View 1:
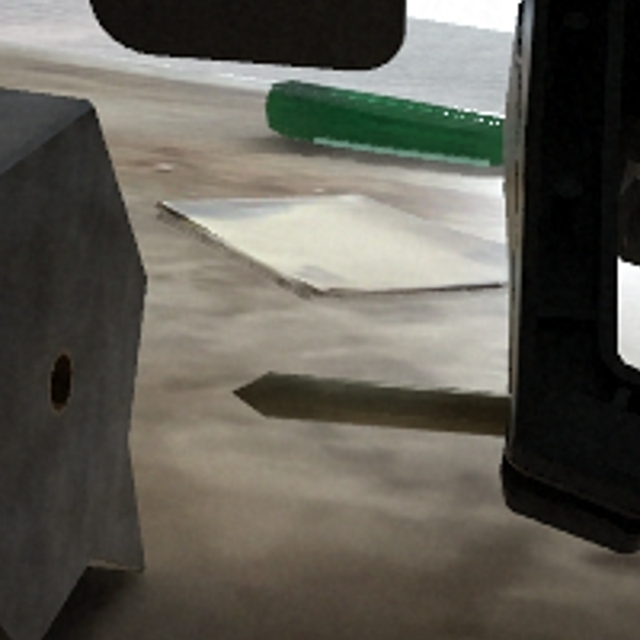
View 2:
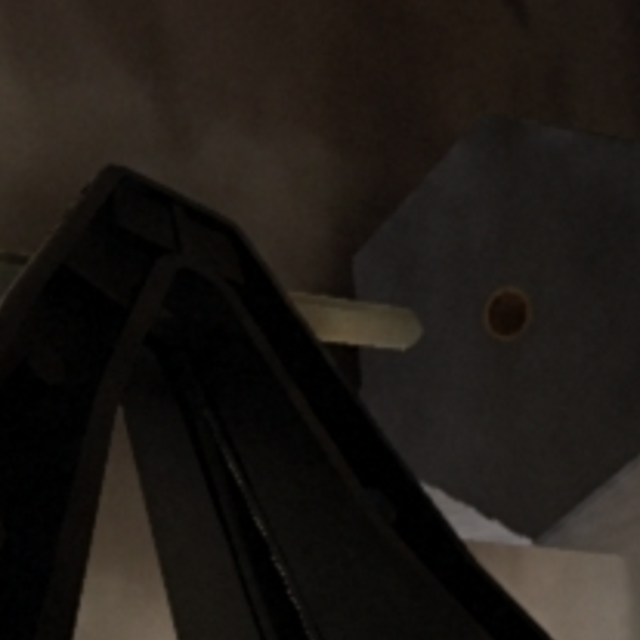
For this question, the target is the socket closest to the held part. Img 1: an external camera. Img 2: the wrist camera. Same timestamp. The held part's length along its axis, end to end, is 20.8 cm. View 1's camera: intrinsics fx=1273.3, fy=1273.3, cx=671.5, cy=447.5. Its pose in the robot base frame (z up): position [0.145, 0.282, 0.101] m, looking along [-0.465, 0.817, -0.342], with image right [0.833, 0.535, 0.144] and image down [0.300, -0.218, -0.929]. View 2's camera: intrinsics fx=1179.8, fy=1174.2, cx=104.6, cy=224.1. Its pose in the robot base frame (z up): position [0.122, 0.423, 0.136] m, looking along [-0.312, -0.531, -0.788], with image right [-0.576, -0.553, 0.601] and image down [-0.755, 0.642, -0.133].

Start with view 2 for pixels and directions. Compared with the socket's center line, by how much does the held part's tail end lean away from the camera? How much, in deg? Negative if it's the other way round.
-1
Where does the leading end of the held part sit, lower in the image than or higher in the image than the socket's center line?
Lower
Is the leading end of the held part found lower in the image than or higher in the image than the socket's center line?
Lower
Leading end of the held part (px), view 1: [231, 392]
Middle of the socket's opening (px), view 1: [61, 382]
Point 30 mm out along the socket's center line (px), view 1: [431, 423]
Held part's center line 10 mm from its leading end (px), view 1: [350, 402]
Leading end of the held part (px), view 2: [423, 331]
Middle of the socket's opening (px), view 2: [507, 313]
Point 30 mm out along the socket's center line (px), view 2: [304, 254]
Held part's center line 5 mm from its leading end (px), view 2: [388, 326]
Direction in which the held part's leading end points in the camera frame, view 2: [0.80, 0.14, 0.58]
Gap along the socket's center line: 12.6 mm
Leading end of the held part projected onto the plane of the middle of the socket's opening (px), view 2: [501, 351]
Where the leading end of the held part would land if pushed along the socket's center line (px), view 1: [78, 375]
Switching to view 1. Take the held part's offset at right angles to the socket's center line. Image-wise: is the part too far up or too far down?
Too far up
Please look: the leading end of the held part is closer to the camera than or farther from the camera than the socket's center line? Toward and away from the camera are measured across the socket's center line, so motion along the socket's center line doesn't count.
Farther
